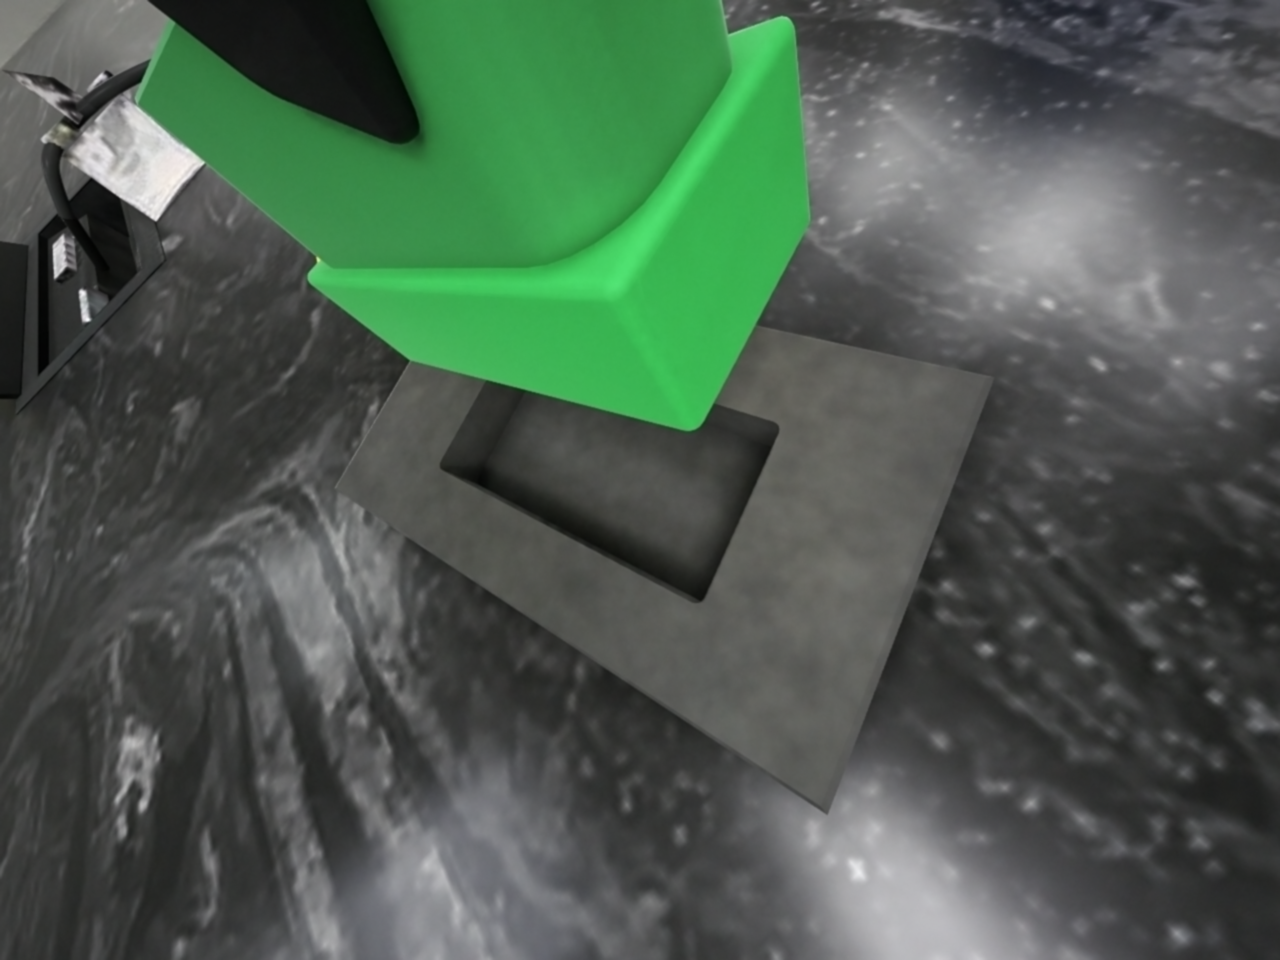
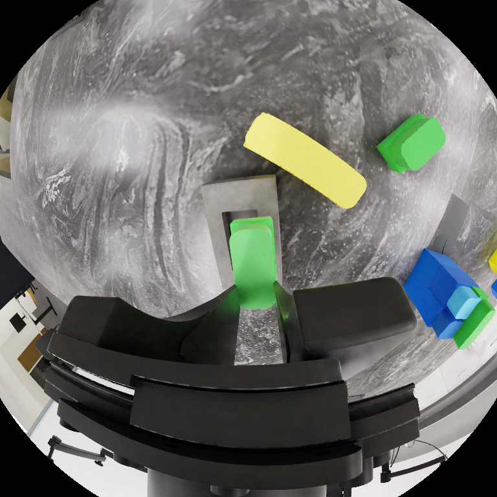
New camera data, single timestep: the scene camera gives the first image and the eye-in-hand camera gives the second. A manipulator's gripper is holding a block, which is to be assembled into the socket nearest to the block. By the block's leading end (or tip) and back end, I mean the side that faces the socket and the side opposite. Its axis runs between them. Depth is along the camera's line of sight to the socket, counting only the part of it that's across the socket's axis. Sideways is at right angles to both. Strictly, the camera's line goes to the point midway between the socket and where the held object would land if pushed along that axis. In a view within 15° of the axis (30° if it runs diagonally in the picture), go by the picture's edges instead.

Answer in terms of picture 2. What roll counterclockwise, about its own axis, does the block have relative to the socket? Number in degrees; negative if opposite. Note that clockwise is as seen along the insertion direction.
0

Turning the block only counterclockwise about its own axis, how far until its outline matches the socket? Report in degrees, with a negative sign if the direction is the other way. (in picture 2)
0
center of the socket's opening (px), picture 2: [243, 242]
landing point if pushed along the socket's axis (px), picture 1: [620, 382]
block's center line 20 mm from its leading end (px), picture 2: [255, 262]

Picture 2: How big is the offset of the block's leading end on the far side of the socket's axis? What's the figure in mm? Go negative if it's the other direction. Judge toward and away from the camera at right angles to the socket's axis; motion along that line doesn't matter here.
-6

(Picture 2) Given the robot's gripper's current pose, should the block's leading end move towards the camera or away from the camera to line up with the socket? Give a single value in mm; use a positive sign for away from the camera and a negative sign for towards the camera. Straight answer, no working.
+6
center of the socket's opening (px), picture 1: [587, 448]
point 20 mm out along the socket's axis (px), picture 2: [239, 252]
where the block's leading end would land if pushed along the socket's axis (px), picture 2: [259, 242]

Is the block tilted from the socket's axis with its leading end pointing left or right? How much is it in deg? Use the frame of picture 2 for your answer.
1 degree left
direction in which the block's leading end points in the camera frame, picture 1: [0.41, 0.44, 0.80]
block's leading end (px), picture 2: [256, 254]
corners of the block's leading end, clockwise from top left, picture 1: [499, 238], [814, 216], [698, 435], [407, 360]
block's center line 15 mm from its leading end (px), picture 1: [497, 209]
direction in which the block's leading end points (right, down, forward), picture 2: [0.07, -0.28, 0.96]

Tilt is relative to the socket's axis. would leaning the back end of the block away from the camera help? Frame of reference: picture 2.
yes

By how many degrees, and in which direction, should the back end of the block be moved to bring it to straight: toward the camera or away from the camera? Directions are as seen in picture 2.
12°, away from the camera
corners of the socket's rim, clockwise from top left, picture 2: [221, 212], [257, 209], [263, 270], [232, 271]
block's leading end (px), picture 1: [565, 304]
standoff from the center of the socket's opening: 24 mm
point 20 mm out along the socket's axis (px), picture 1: [532, 403]

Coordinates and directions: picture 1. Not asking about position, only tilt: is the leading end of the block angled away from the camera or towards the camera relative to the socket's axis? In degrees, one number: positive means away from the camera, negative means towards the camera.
-12
